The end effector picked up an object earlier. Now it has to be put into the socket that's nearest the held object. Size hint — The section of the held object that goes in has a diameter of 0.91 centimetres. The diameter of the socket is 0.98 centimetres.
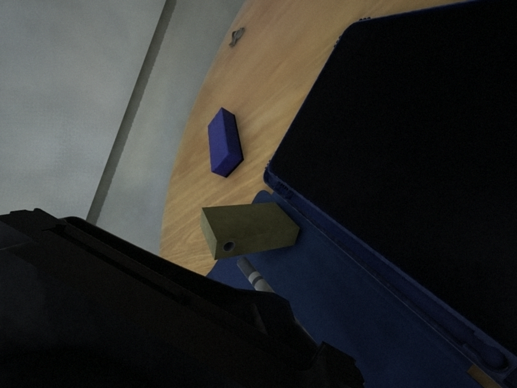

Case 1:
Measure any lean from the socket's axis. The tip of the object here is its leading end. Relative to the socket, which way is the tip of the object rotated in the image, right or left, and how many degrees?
Left, 8 degrees

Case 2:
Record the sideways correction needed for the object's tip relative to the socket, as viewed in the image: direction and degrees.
Right, 8°

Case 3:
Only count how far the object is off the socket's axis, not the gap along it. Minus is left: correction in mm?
-3.6 mm

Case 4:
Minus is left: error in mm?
3.6 mm

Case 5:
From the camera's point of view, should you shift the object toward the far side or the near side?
The near side
